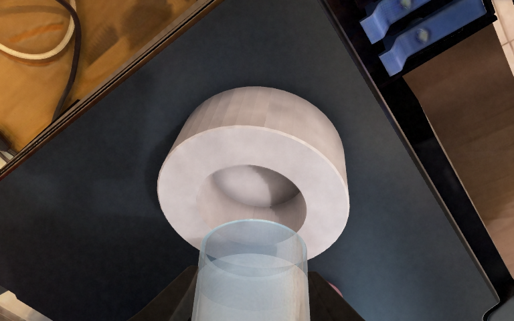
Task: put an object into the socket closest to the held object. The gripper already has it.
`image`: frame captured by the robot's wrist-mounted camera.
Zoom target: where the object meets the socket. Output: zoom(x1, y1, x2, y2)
zoom(150, 81, 390, 321)
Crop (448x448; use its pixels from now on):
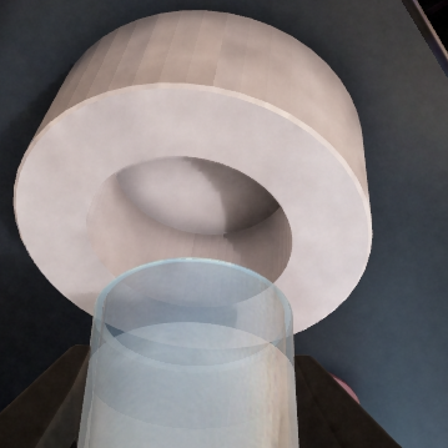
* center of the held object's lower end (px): (193, 318)
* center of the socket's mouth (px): (187, 238)
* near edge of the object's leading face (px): (206, 256)
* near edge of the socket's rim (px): (201, 158)
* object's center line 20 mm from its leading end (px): (189, 428)
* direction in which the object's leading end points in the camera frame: [0.02, -0.67, 0.74]

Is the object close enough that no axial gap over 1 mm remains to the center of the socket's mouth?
no
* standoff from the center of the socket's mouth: 12 mm
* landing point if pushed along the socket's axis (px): (201, 268)

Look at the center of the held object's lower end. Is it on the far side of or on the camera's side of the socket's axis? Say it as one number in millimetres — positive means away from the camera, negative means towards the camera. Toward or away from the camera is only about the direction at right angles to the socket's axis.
7

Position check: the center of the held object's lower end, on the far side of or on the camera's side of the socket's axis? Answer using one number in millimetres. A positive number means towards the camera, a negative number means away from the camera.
-7

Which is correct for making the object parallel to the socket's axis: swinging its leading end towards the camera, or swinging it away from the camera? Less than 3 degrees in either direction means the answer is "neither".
away

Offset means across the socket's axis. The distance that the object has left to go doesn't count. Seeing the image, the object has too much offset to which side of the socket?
The right

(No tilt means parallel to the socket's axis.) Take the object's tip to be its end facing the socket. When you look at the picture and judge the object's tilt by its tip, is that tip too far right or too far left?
The tip is too far left.
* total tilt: 8 degrees
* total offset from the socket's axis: 8 mm
